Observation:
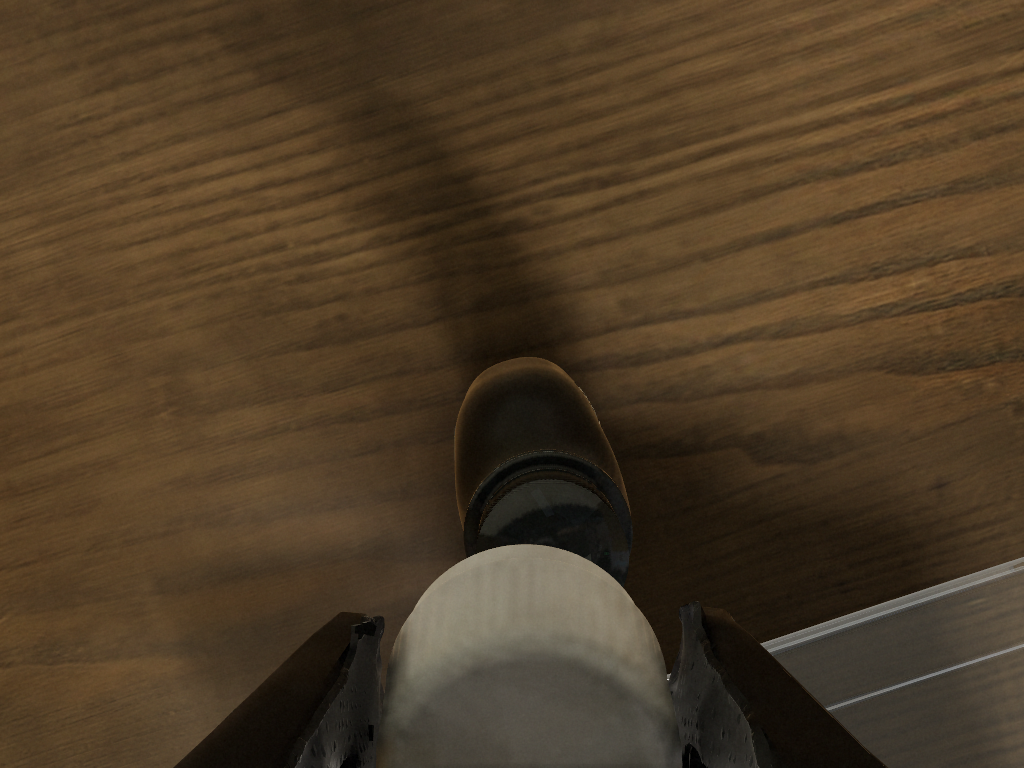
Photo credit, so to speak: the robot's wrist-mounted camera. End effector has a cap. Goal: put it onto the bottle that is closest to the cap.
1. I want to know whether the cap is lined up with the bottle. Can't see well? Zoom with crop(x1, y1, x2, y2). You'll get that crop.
crop(260, 298, 730, 768)
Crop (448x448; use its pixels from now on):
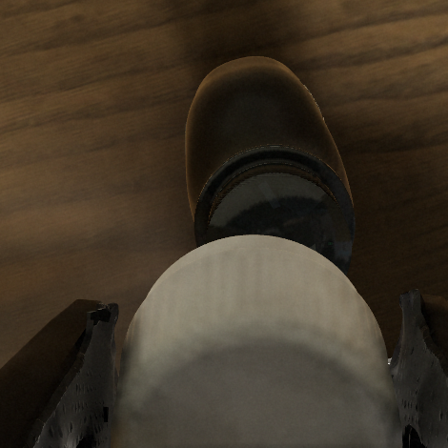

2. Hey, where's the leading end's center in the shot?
(253, 342)

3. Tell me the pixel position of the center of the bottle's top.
(278, 249)

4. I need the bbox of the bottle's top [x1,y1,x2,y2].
[203, 177, 352, 321]

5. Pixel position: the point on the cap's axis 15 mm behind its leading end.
(255, 417)

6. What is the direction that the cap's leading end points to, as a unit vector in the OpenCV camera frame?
[0.00, -0.22, 0.98]

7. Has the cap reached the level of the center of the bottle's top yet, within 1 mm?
No

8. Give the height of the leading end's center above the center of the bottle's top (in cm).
3.34 cm

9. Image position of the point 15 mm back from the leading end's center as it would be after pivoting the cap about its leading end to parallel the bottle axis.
(254, 399)

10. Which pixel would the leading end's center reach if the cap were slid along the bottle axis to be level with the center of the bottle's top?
(250, 261)

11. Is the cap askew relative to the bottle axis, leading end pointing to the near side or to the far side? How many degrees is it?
Near side, 7.8°

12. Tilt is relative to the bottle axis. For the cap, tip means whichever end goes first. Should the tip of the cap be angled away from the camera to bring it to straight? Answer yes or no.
yes

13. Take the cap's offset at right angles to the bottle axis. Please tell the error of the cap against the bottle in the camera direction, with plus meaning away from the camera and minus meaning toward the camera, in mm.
+1.6 mm

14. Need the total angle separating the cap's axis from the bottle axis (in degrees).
7.9°
